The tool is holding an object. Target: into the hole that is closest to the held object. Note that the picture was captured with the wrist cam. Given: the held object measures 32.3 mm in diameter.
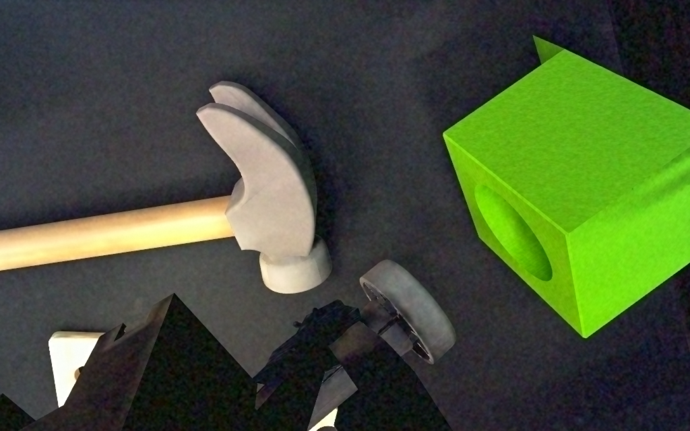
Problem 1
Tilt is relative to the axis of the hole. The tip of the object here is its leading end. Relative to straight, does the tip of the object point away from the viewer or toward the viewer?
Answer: away
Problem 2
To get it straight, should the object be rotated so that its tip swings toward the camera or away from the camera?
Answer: Toward the camera
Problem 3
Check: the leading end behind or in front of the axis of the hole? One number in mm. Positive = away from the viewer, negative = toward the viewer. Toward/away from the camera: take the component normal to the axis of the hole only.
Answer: +1.6
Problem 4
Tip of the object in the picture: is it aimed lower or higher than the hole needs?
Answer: higher
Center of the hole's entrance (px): (511,232)
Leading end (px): (420,299)
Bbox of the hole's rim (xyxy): [474, 184, 552, 280]
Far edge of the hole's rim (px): (499,241)
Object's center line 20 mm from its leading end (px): (369,343)
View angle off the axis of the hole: 74°
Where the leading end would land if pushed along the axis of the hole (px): (510,234)
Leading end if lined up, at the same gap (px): (420,297)
